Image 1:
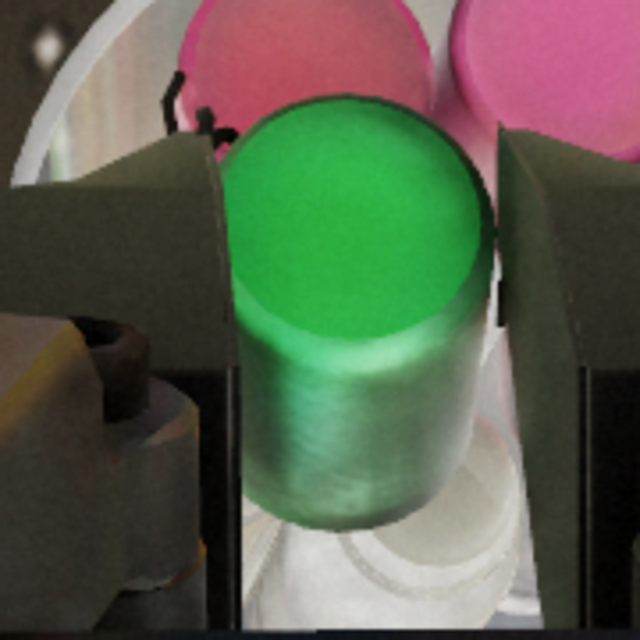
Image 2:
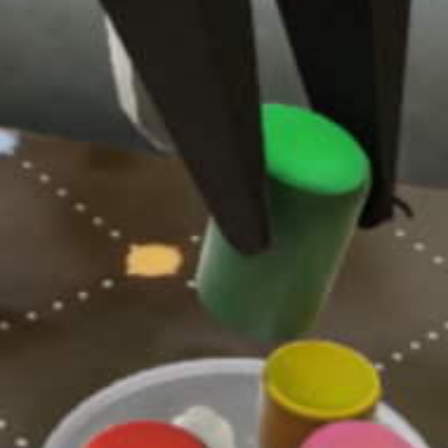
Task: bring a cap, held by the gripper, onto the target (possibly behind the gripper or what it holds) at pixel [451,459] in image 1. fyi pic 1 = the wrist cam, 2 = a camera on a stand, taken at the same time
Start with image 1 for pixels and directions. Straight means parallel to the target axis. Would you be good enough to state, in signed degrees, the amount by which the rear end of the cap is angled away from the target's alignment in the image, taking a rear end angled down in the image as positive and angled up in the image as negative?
-12°
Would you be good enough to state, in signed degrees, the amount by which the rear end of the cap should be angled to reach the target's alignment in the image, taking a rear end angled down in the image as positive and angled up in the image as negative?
+12°
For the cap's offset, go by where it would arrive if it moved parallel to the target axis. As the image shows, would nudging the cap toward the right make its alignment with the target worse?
No
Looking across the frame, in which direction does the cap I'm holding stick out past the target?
To the left.
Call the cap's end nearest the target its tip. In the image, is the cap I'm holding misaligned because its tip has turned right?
Yes
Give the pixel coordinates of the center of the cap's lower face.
(336, 399)
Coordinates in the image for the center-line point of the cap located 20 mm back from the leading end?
(347, 245)
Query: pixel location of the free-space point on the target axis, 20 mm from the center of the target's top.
(492, 390)
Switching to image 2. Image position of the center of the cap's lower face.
(259, 295)
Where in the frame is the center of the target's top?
(201, 413)
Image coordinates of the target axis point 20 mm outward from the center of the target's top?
(201, 294)
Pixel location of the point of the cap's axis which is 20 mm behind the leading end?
(298, 173)
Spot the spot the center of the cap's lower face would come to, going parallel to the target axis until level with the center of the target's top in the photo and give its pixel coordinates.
(253, 392)
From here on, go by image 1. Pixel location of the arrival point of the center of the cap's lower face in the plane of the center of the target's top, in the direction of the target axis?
(311, 457)
